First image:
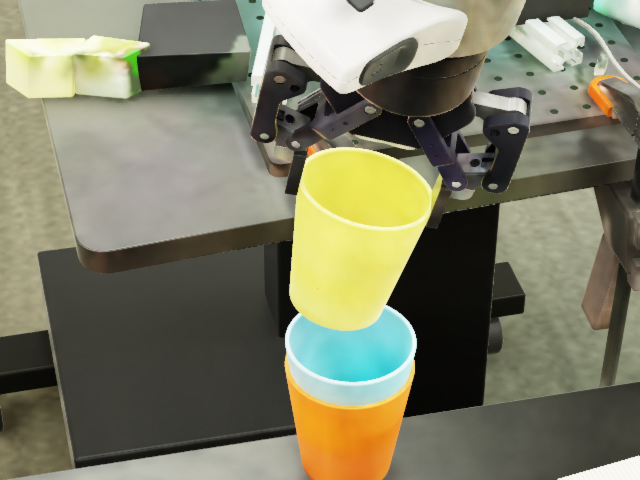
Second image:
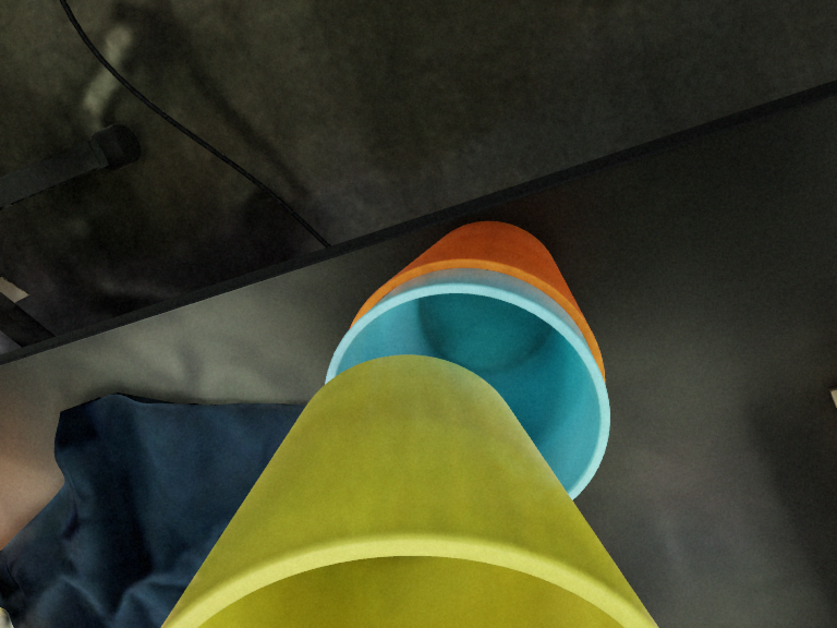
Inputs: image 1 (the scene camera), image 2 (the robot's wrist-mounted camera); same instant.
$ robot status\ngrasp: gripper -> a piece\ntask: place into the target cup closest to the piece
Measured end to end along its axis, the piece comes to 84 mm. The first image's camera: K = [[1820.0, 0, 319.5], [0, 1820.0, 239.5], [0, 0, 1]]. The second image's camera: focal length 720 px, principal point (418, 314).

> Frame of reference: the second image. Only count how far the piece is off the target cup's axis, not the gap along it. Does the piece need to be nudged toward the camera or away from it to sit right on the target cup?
Away from it
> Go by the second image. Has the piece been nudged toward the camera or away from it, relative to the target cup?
Toward it
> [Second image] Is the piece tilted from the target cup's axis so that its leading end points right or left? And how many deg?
left, 10 degrees
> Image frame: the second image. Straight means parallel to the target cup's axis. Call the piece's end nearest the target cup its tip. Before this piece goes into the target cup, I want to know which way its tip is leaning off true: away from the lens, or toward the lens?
Away from the lens
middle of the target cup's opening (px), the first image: (350, 339)
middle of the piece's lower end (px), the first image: (335, 301)
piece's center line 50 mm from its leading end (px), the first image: (353, 234)
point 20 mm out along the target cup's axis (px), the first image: (351, 314)
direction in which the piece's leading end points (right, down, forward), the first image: [-0.21, 0.79, 0.57]
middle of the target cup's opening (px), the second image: (461, 419)
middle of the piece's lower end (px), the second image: (407, 458)
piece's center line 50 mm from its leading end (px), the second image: (408, 606)
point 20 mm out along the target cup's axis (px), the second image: (452, 461)
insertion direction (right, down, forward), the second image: [0.17, -0.39, 0.91]
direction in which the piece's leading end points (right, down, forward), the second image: [-0.02, -0.33, 0.94]
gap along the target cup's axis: 25.4 mm
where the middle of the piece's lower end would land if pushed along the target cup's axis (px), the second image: (424, 405)
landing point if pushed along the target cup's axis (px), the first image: (334, 334)
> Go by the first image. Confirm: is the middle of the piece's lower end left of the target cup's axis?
yes
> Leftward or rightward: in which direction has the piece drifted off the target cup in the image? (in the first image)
Leftward
